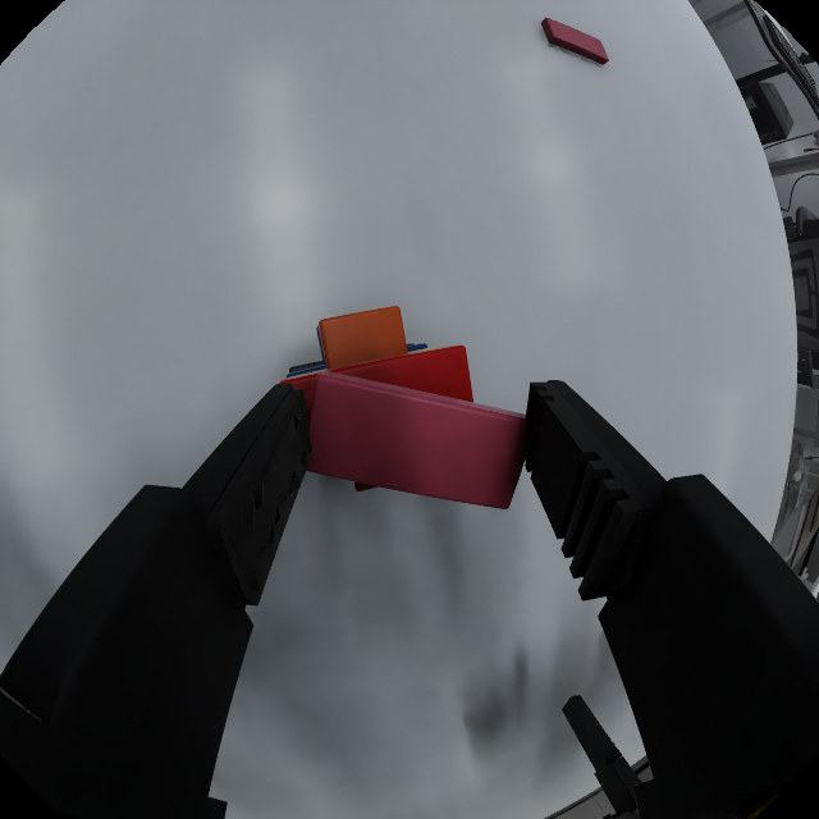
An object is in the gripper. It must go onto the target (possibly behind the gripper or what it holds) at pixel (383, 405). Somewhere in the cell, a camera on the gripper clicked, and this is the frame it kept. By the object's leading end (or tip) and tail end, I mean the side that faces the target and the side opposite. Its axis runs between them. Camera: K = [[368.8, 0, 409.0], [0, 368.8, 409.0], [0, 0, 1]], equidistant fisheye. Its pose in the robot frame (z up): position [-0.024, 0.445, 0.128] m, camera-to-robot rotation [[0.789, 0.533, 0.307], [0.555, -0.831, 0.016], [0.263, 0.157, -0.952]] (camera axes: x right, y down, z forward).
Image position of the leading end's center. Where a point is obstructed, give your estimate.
(417, 437)

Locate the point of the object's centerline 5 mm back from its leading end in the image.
(418, 445)

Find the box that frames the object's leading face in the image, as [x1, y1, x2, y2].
[309, 369, 527, 497]

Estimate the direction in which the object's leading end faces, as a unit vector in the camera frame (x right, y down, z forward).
[-0.01, -0.23, 0.97]

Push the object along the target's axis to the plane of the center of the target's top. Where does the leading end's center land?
(408, 429)

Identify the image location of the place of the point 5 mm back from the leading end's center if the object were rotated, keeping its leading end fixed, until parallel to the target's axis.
(425, 443)

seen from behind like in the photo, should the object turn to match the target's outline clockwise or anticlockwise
anticlockwise

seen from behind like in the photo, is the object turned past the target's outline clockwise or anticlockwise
clockwise

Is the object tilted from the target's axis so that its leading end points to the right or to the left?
Right

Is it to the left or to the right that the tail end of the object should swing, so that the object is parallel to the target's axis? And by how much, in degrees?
Right, 15°

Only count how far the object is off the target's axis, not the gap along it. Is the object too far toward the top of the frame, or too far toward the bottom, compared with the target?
Too far toward the bottom

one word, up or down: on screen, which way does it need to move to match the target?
up

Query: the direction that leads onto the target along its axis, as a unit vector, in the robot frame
[0.00, 0.00, -1.00]

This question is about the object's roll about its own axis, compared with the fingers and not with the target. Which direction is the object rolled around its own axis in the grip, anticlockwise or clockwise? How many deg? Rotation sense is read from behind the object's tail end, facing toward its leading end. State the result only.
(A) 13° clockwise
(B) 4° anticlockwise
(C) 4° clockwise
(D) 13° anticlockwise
A

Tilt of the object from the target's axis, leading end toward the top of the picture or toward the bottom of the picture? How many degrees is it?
Up, 4°

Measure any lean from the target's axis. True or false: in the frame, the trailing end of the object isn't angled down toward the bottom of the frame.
False

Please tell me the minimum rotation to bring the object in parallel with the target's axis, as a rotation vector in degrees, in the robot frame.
[-12, 10, 0]

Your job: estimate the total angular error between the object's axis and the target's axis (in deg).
15°
